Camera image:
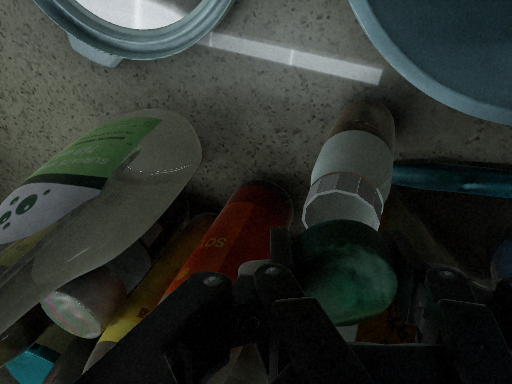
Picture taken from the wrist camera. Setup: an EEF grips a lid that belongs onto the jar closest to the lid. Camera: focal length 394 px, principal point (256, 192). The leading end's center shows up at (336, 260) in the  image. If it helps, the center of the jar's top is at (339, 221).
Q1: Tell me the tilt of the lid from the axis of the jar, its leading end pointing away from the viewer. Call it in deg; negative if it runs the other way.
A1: 6

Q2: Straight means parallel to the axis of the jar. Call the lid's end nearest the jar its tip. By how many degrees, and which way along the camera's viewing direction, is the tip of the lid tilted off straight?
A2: 6° away from the camera

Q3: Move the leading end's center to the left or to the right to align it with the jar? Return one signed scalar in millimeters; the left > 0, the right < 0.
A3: 2.7

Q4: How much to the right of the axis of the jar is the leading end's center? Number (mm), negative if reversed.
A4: 2.7

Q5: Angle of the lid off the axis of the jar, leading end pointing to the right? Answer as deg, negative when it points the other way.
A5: -17

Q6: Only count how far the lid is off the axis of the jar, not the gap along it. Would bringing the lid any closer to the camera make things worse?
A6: Yes

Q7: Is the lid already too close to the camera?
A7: Yes
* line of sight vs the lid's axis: 42 deg
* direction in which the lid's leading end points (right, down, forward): [0.02, -0.52, 0.85]
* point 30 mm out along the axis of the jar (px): (327, 266)
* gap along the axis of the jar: 27.6 mm
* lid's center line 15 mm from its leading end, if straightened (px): (329, 287)
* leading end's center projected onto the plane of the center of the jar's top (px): (346, 218)
